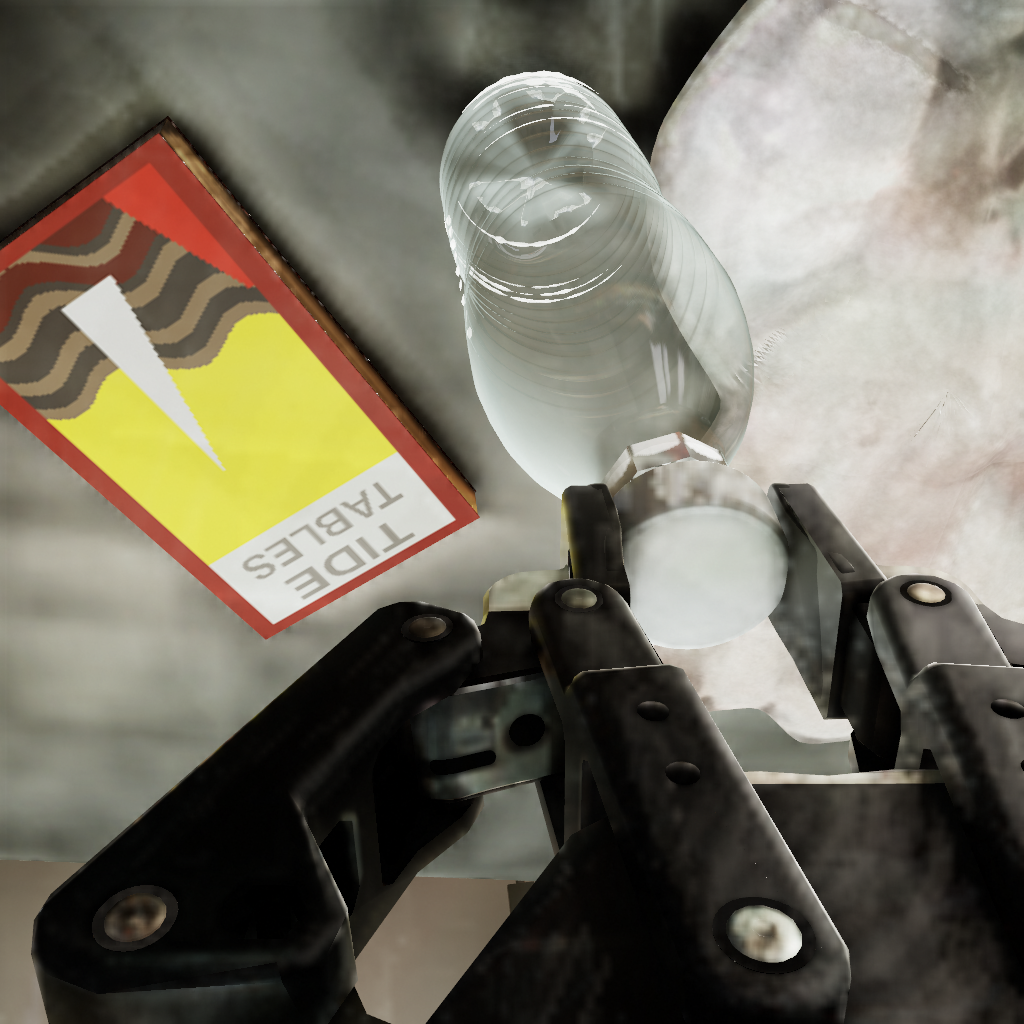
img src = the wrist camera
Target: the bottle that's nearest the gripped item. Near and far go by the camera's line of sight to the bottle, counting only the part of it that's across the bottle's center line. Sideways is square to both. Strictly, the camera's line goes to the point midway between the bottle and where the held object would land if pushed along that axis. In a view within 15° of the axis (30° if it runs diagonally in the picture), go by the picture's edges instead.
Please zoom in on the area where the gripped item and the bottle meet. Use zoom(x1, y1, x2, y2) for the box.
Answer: zoom(500, 310, 860, 670)
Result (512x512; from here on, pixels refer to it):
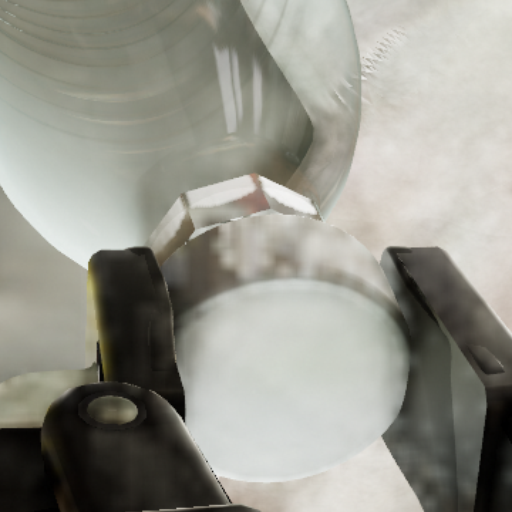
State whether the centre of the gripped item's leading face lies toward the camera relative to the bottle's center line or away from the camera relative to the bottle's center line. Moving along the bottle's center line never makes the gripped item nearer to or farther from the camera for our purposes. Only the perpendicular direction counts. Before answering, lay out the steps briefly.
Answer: Leading end at [262, 323], bottle at [247, 290]
Gap along the axis ≈ 16.2 mm
Pushed straight on, it lands at [230, 243]
Its miss has a component of 49.8 px toward the camera
Scale that way ≈ 6.22 px/mm
Offset = 49.8 / 6.22 = 8.0 mm
So: toward
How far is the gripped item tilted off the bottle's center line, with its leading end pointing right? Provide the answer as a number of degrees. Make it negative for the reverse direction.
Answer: +3
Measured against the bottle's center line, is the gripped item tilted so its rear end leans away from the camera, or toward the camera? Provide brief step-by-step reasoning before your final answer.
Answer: If it were straight, the gripped item would be seen about 41° from end-on
It's seen about 36° from end-on
Its rear end leans 41 - 36 = 5° toward the camera, so its leading end points away from the camera
So: toward
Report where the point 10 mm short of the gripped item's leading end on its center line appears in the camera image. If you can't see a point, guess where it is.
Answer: [277, 375]
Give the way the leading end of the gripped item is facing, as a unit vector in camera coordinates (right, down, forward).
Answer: [-0.03, -0.55, 0.84]
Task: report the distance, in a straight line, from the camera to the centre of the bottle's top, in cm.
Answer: 18.8 cm
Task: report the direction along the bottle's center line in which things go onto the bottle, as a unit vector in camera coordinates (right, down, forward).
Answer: [-0.11, -0.59, 0.80]
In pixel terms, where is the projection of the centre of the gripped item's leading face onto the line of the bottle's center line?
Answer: [279, 371]
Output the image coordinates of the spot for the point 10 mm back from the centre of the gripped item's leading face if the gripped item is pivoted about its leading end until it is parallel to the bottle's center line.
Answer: [284, 379]
